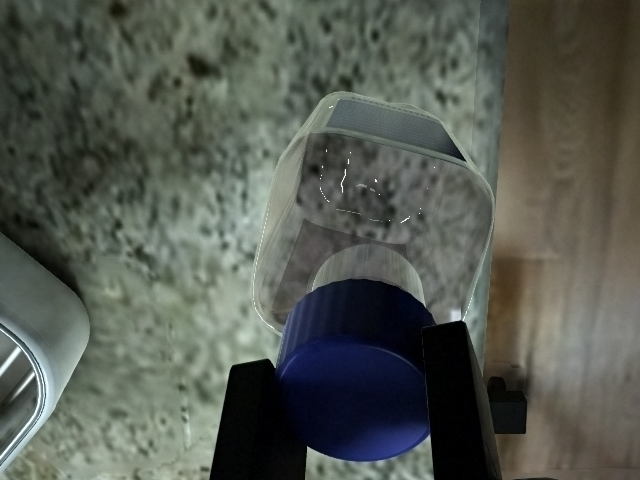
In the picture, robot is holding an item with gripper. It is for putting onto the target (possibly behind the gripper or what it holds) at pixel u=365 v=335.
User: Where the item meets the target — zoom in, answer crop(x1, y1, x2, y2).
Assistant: crop(240, 240, 480, 480)
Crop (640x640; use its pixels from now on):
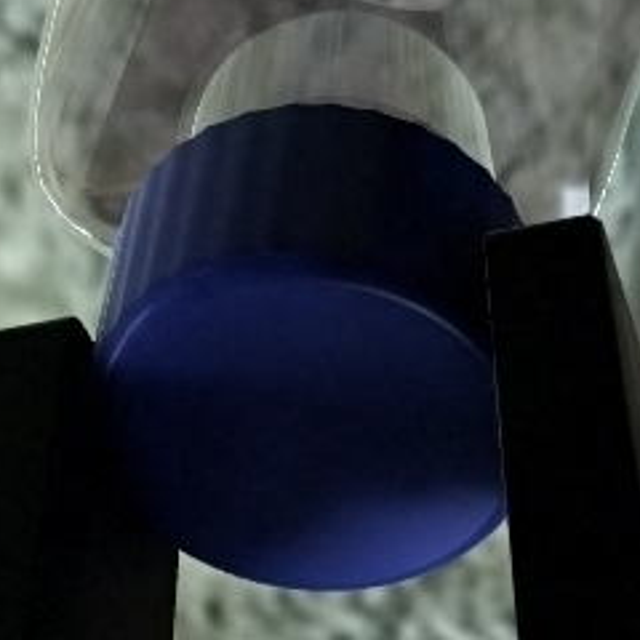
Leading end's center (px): (322, 280)
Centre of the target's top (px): (334, 255)
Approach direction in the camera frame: [0.08, -0.30, 0.95]
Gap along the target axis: 4.5 mm
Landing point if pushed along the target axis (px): (324, 253)
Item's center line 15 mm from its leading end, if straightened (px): (318, 384)
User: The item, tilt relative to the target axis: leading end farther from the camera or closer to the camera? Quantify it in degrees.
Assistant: Closer, 12°
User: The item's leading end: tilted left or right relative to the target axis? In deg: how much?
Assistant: Right, 1°
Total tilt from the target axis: 12°
